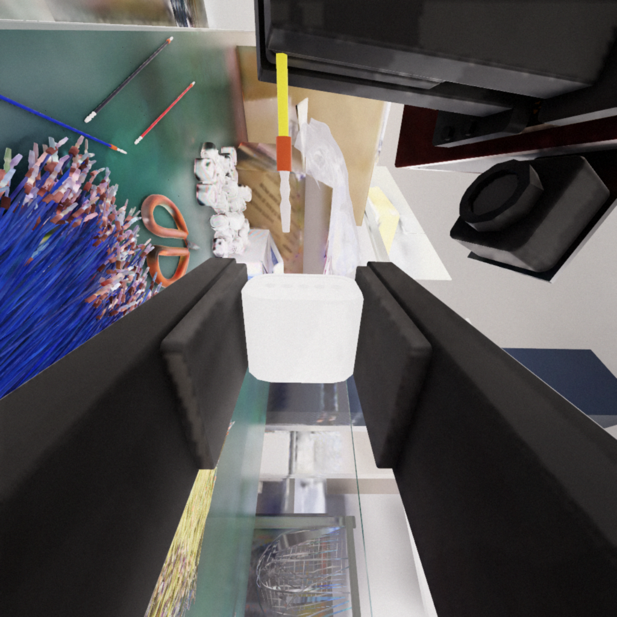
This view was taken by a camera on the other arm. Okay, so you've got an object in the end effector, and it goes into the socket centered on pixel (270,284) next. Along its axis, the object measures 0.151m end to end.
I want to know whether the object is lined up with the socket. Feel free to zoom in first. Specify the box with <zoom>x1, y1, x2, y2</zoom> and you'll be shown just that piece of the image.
<zoom>210, 110, 470, 370</zoom>
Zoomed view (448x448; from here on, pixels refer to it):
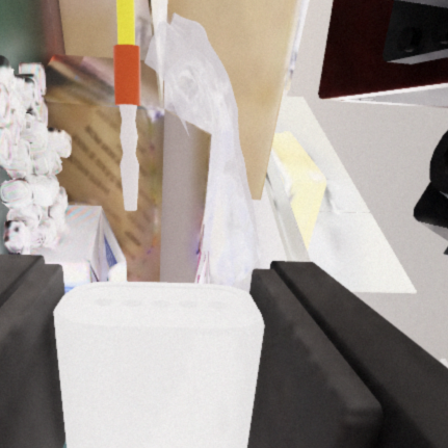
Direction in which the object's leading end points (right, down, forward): [-0.02, 0.90, 0.44]
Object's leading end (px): [130, 209]
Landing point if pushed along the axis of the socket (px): [131, 300]
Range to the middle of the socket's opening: 6.0 cm

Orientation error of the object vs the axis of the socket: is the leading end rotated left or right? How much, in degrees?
Right, 1°
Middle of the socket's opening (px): [103, 300]

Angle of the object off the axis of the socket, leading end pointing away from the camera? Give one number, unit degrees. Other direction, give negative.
0
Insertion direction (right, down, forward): [-0.03, 0.90, 0.44]
